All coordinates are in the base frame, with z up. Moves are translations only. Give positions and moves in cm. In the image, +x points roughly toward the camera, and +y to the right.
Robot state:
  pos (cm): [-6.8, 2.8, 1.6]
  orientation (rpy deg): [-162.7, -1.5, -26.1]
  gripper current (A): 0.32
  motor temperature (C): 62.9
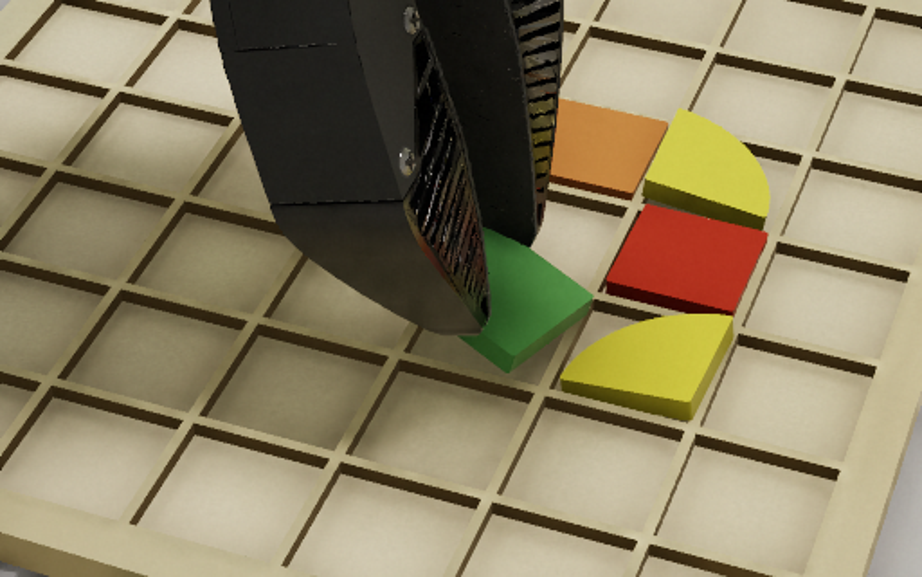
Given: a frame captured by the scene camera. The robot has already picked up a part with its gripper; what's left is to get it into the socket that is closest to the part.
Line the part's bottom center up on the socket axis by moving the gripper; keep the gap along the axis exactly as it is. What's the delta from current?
[-0.1, 0.0, 0.0]
